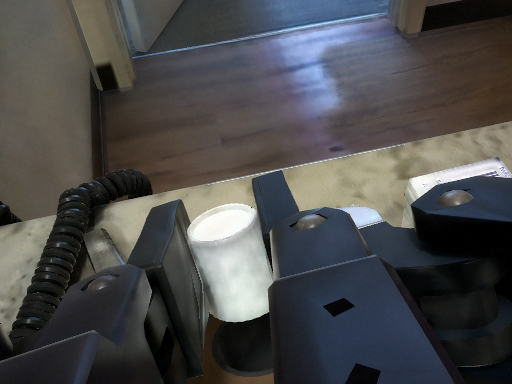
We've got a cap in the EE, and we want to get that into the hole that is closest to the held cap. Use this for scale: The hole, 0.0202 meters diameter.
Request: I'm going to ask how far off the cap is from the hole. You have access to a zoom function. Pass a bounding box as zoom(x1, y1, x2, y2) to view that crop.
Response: zoom(180, 134, 430, 384)
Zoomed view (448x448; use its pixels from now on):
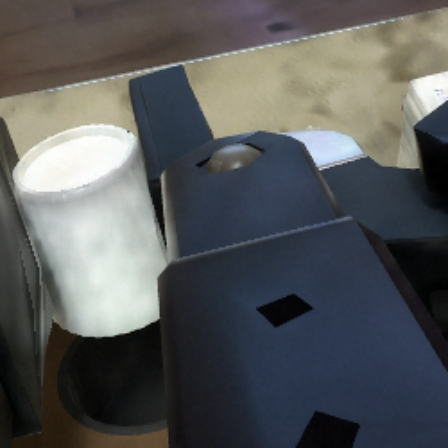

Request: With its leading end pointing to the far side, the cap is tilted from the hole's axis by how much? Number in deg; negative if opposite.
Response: -2

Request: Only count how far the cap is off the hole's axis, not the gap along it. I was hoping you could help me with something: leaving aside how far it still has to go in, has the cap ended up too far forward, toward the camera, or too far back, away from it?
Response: back
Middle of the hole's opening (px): (145,360)
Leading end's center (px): (121,288)
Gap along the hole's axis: 7.9 mm
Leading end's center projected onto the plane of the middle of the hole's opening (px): (138,334)
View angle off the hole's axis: 46°
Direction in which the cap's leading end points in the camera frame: [0.27, 0.85, 0.45]
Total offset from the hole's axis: 4.7 mm
